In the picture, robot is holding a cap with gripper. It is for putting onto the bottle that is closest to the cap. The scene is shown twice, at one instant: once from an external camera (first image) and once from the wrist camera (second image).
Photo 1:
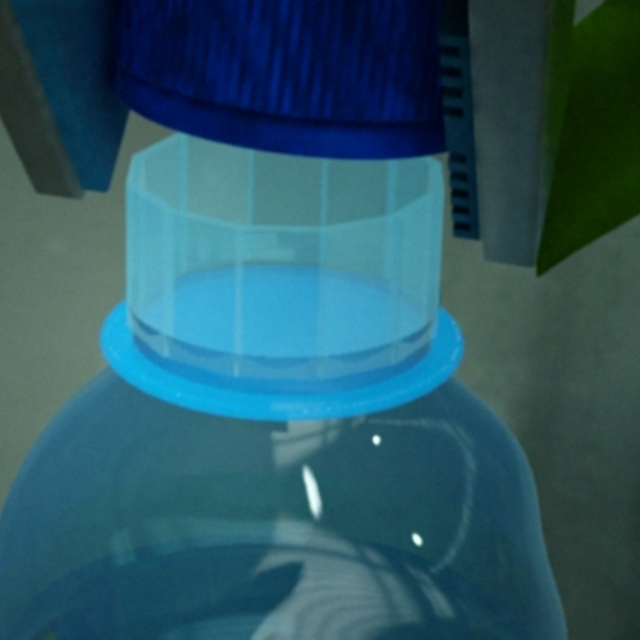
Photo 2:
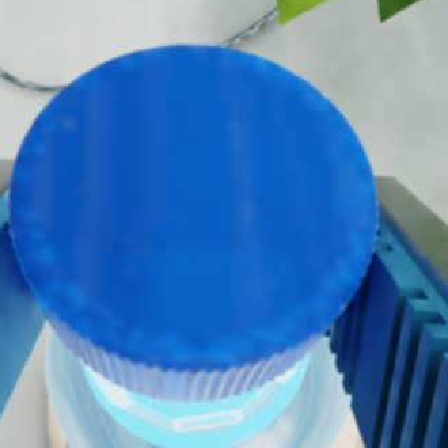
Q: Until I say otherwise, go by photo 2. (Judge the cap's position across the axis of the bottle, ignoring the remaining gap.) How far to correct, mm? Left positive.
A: 0.9 mm
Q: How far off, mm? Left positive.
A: -0.9 mm
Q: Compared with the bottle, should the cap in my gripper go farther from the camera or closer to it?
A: It should go closer to the camera.
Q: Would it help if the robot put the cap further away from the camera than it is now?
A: No
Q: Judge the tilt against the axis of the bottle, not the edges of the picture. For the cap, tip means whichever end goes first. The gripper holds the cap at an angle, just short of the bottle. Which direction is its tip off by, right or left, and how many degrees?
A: Left, 5 degrees
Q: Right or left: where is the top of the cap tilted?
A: right
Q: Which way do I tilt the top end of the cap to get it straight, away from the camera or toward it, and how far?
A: Toward the camera, 5 degrees
